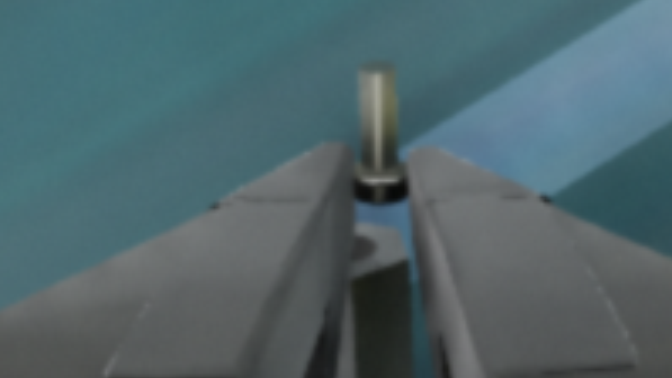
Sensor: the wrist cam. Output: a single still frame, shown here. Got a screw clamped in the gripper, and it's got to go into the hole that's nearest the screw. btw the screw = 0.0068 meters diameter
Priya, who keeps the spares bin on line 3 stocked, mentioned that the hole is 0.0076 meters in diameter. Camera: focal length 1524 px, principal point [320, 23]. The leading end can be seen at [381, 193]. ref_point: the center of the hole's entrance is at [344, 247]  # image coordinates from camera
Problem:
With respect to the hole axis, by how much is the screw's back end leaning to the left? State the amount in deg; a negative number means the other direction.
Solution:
-0.7
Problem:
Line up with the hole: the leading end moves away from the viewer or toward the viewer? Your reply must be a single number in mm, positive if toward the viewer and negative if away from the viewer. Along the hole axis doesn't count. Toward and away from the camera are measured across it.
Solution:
-8.3
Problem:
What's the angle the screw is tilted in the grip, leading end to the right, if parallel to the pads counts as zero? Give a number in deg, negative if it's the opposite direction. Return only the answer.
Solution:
-0.1
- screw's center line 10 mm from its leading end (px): [379, 107]
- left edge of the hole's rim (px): [311, 249]
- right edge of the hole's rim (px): [377, 246]
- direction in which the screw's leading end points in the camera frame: [0.04, 0.95, 0.30]
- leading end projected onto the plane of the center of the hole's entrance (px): [385, 279]
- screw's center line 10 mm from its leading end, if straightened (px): [378, 107]
